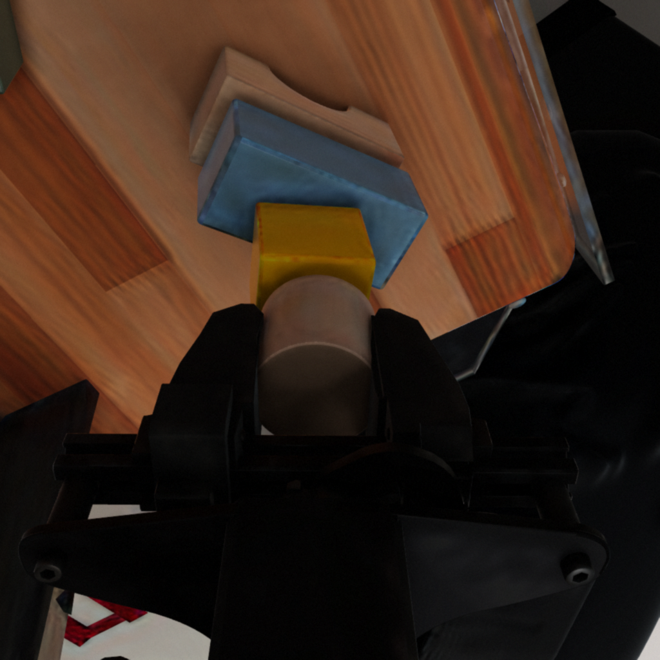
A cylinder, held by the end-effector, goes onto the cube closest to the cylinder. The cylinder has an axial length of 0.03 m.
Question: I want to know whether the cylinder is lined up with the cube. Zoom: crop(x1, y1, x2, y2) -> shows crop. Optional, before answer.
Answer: crop(180, 220, 430, 470)
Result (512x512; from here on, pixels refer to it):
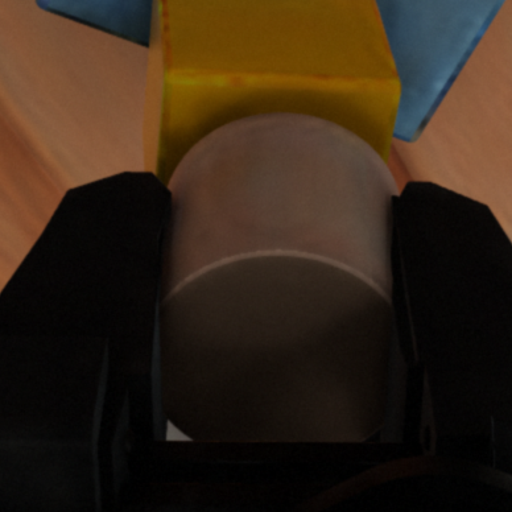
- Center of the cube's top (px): (273, 174)
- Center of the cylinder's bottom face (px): (282, 213)
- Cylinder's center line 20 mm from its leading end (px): (281, 309)
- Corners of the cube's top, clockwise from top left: (164, 73), (405, 84), (370, 265), (148, 259)
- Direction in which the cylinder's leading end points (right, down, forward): [-0.01, -0.55, 0.84]
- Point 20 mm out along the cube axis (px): (291, 273)
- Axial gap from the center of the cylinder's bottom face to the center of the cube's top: 8.1 mm
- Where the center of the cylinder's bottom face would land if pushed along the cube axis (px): (275, 175)
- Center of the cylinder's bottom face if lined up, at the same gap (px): (280, 212)
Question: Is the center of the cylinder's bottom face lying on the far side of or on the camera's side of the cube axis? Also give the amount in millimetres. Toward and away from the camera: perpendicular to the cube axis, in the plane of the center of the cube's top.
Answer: 0.2 mm to the far side
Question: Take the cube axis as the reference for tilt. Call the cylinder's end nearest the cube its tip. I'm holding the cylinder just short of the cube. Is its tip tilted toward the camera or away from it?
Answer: Away from the camera.
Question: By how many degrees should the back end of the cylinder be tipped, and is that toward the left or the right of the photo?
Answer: 5.9°, toward the right.
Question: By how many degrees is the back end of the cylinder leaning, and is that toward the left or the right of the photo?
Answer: 5.9°, toward the left.
